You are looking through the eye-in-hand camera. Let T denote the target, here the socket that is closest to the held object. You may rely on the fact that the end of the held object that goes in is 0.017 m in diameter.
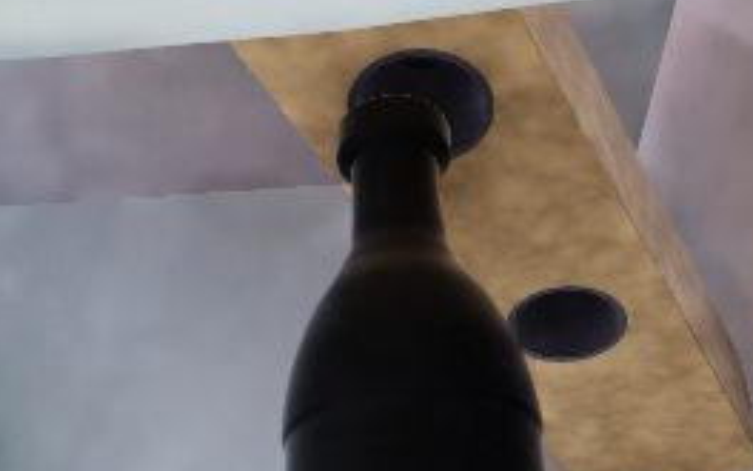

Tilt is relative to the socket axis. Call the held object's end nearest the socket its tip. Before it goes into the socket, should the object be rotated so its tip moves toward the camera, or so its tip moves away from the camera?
It should be rotated so its tip moves away from the camera.
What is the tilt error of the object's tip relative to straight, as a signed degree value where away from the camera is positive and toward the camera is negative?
-9°
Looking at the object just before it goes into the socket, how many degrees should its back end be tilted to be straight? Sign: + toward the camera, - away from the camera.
+9°
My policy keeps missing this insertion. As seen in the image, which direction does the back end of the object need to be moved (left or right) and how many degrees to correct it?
Left, 5 degrees
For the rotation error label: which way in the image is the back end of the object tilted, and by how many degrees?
Right, 5°
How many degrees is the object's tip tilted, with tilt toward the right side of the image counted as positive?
-5°
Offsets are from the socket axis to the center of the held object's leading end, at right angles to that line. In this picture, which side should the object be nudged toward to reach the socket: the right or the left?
It should be nudged toward the right.
